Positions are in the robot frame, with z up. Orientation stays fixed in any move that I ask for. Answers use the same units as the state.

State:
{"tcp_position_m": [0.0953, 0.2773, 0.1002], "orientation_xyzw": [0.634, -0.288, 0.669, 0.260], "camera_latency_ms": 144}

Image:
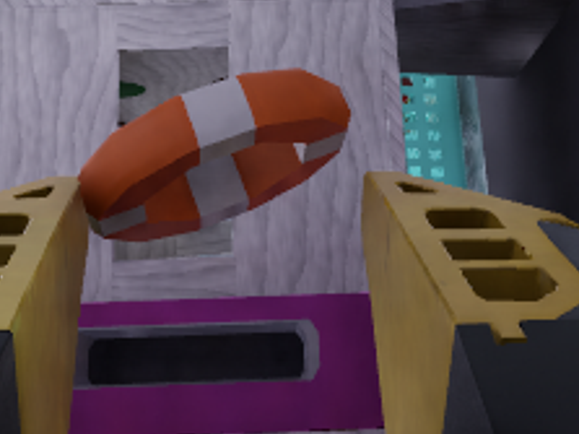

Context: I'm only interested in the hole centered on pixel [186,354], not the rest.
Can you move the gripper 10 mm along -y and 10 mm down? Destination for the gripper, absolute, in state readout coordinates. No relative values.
[0.0953, 0.2673, 0.0902]
